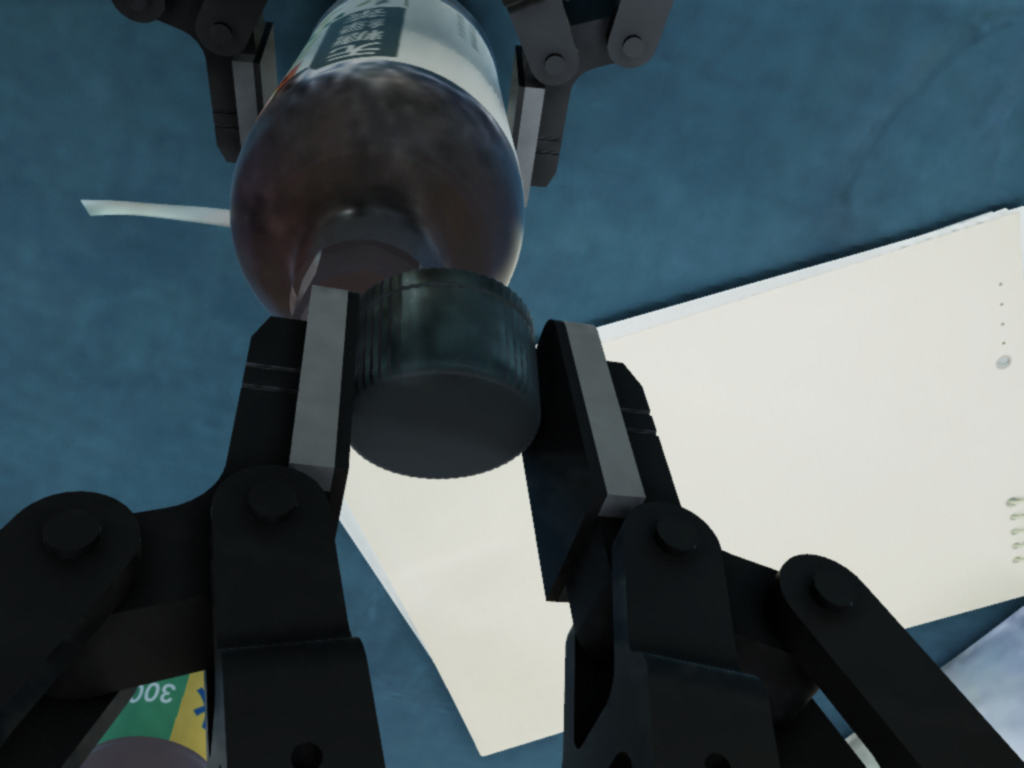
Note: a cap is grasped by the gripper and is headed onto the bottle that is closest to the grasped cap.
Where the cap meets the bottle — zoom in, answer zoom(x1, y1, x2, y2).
zoom(260, 60, 710, 510)
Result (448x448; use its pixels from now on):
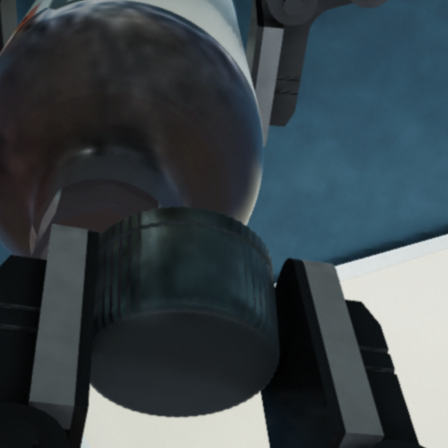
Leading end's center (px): (179, 271)
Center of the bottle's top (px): (101, 264)
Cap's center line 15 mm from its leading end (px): (180, 347)
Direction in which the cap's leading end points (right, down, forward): [-0.06, -0.79, 0.61]
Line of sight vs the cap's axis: 49°
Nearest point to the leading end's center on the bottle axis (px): (93, 308)
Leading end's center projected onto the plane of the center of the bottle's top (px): (180, 229)
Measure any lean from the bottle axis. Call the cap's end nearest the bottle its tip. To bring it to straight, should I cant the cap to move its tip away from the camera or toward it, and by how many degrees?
Tip away from the camera, 21°
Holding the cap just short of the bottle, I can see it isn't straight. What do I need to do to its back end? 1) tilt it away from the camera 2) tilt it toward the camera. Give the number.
2
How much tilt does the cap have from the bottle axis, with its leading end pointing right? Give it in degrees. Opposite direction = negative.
-3
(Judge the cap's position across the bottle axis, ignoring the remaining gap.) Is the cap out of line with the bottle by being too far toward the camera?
Yes
